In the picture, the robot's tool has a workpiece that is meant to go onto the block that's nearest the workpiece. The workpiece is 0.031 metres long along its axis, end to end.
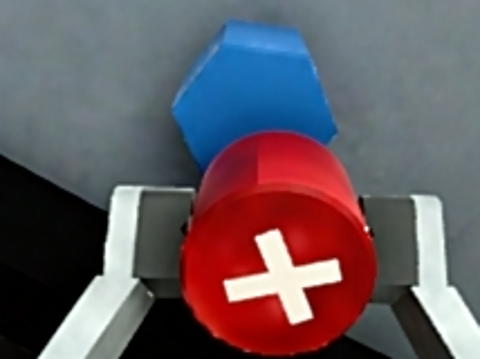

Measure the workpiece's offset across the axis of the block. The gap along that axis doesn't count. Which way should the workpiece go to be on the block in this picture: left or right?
left

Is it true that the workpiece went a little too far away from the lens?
Yes

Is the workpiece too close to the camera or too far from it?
Too far

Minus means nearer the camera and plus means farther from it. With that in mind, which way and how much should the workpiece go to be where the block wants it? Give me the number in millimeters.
-16.8 mm

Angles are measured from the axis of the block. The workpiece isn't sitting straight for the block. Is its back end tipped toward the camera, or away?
Toward

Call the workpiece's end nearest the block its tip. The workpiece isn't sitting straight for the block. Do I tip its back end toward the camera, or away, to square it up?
Away
